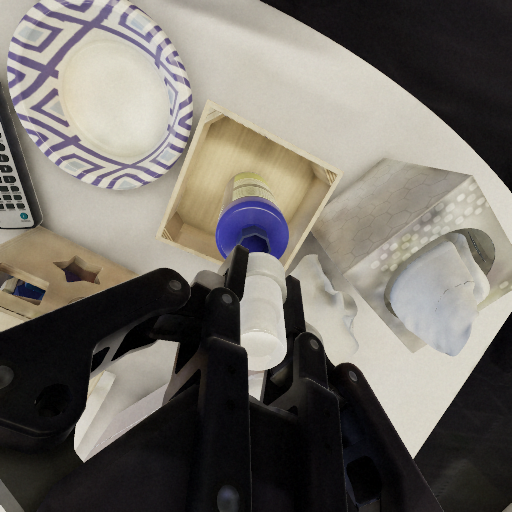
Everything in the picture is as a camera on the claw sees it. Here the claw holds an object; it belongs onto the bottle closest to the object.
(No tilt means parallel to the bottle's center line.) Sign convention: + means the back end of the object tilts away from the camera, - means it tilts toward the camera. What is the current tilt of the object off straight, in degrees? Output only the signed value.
+4.0

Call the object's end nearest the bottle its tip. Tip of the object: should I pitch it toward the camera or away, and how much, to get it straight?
Away, 4.0°

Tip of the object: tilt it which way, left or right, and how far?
4.2° to the left
